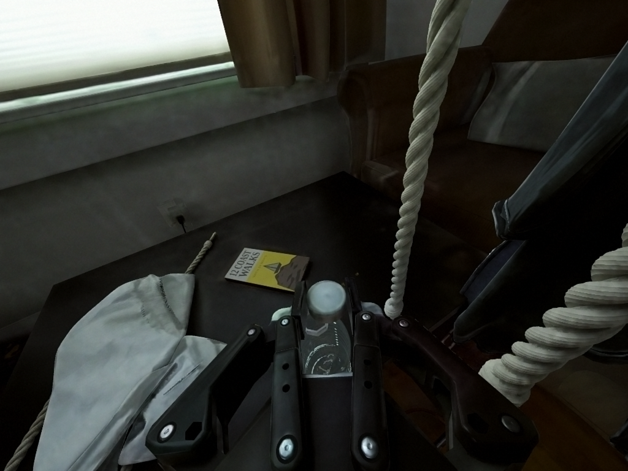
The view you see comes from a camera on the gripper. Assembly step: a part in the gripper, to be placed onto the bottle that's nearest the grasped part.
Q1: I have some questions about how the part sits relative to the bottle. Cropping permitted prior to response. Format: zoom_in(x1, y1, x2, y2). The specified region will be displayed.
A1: zoom_in(290, 270, 390, 370)
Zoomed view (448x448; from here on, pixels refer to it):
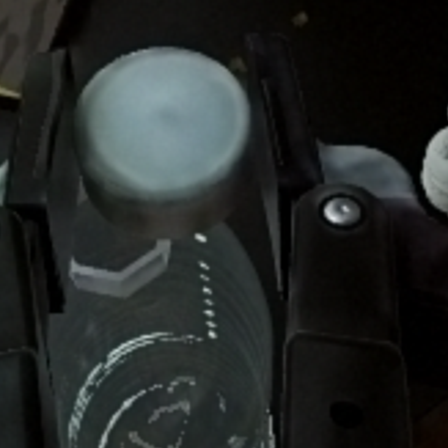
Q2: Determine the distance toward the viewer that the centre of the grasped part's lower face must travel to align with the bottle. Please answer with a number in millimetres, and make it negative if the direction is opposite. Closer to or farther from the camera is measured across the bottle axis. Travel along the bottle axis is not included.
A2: -5.4
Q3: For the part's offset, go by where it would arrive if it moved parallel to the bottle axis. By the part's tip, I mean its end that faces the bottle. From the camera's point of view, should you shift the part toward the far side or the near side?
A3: The far side
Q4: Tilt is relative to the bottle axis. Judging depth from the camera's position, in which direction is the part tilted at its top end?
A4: Away from the camera's position
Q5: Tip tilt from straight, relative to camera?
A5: 4° toward the camera.
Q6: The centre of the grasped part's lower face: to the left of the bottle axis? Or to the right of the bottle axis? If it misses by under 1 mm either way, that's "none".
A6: right
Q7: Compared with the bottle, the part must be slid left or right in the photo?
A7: Left
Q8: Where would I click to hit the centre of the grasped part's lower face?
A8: (166, 157)
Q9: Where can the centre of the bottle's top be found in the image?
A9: (109, 217)
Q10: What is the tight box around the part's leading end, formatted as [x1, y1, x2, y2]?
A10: [80, 85, 254, 241]
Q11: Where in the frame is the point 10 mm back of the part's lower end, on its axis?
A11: (160, 123)
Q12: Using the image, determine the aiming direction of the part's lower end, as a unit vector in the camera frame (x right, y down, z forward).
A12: [0.13, 0.77, 0.63]
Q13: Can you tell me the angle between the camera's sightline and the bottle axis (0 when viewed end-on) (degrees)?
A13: 25
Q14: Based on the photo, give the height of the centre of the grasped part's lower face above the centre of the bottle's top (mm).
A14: 28.2
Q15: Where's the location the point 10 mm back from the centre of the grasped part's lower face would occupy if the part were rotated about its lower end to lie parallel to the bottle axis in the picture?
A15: (161, 127)
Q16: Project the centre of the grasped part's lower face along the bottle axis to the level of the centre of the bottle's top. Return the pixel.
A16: (177, 230)
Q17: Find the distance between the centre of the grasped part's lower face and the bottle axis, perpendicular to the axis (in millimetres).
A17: 13.3
